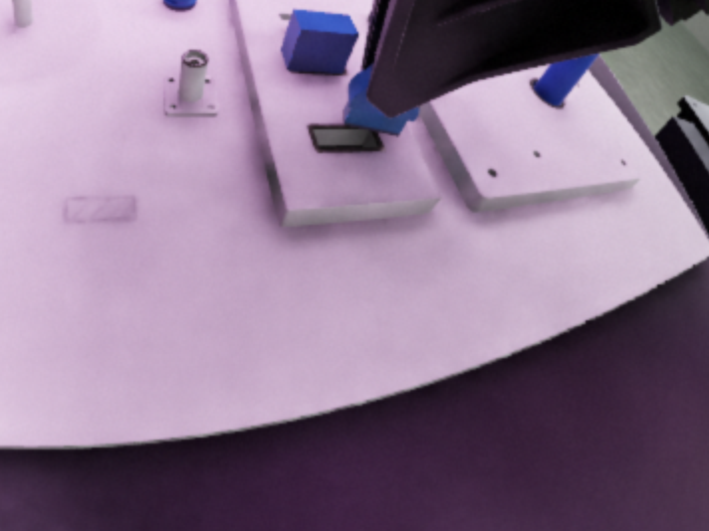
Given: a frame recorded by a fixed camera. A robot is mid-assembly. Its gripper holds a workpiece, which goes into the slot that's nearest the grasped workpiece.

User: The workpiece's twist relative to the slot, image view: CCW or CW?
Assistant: CW
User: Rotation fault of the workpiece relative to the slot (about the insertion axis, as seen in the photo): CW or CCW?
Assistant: CW
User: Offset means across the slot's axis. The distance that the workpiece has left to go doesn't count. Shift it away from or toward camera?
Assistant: Toward
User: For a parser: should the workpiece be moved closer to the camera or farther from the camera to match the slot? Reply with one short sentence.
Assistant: It should be moved closer to the camera.
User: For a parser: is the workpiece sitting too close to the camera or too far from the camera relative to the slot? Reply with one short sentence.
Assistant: It is too far from the camera.
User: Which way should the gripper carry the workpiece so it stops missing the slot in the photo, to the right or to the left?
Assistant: It should carry it to the left.
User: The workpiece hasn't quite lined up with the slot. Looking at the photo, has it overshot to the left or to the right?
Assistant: It has overshot to the right.
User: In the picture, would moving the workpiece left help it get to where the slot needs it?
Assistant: Yes
